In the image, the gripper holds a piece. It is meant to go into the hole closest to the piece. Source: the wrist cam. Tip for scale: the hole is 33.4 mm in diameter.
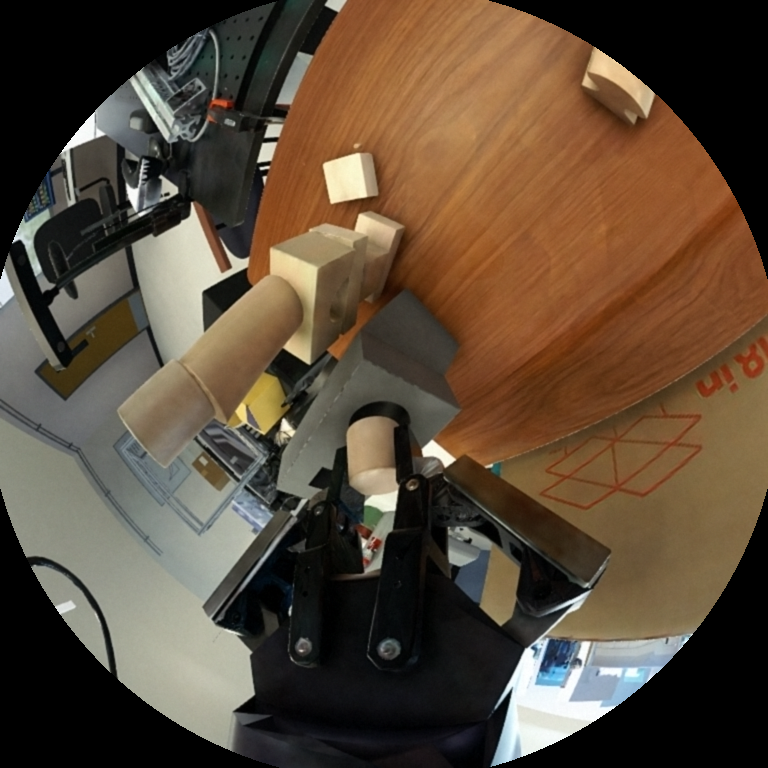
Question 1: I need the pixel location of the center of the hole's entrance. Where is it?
x=379, y=425
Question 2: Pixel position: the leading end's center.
x=373, y=433
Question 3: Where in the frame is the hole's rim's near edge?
x=377, y=401
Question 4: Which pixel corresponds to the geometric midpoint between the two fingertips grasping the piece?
x=379, y=449
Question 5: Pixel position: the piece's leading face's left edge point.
x=346, y=436
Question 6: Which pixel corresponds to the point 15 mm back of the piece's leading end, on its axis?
x=376, y=456
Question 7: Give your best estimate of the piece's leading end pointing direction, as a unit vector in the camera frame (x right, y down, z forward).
[-0.13, -0.68, 0.72]
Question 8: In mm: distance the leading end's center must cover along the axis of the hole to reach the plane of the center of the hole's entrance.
2.7 mm
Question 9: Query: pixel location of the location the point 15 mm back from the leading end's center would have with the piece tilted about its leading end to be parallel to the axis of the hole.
x=376, y=454
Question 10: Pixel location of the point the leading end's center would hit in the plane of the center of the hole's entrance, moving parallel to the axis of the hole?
x=373, y=429
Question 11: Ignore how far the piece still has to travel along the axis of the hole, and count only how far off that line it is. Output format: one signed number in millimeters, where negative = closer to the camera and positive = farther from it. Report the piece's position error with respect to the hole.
2.3
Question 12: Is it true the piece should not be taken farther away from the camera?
Yes
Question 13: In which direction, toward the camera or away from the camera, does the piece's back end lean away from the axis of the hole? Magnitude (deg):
8 degrees away
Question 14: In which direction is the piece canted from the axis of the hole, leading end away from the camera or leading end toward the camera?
toward
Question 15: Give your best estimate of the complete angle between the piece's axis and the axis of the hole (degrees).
8
